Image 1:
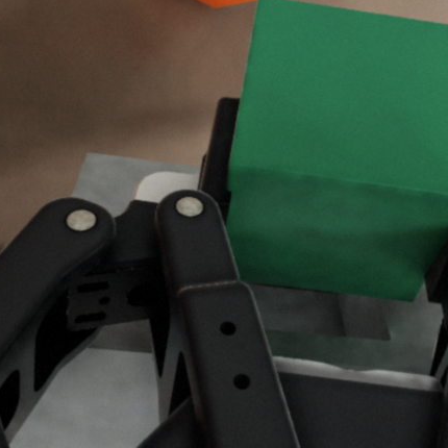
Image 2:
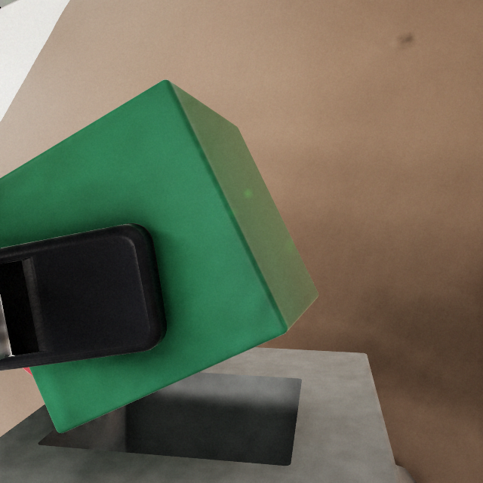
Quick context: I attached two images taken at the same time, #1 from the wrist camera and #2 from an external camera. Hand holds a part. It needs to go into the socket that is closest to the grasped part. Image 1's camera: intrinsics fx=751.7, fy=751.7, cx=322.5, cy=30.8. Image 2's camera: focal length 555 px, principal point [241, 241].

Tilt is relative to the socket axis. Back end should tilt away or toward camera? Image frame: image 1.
away
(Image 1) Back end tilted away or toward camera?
toward
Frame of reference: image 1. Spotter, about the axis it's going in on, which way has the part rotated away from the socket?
Clockwise
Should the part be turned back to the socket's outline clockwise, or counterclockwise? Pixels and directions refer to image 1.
counterclockwise
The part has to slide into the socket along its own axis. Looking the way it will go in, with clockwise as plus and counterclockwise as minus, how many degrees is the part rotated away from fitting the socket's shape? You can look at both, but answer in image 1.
+5°
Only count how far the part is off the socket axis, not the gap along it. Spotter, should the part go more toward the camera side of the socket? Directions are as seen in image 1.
Yes
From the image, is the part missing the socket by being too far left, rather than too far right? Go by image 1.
No
